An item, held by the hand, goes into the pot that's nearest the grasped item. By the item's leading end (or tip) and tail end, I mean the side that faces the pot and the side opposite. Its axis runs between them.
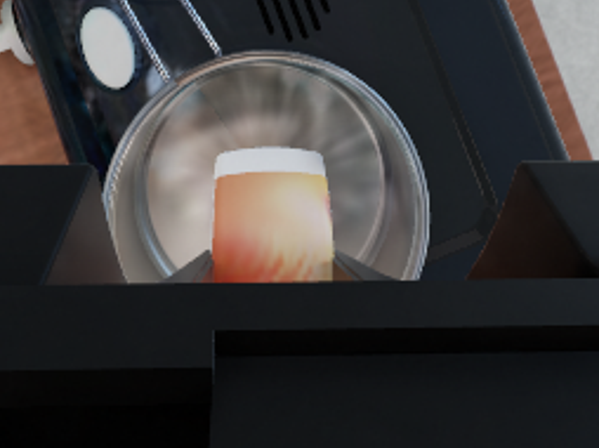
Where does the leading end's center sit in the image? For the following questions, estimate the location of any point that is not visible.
[269, 259]
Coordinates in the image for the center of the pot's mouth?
[267, 218]
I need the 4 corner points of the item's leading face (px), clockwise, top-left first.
[216, 146], [321, 144], [322, 372], [215, 375]
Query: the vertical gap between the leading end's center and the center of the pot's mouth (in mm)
24.4 mm
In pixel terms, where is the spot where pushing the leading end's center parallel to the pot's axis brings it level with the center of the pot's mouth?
[267, 220]
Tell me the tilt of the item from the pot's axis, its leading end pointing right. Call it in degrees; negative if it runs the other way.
0
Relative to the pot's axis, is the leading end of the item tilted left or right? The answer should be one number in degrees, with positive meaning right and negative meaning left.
0
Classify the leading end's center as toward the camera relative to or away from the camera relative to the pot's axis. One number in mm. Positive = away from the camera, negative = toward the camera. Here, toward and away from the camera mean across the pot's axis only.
0.5
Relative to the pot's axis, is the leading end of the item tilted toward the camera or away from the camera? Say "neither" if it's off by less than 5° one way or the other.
neither
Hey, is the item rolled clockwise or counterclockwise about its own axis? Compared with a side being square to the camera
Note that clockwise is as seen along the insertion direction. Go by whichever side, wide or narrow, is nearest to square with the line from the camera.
clockwise
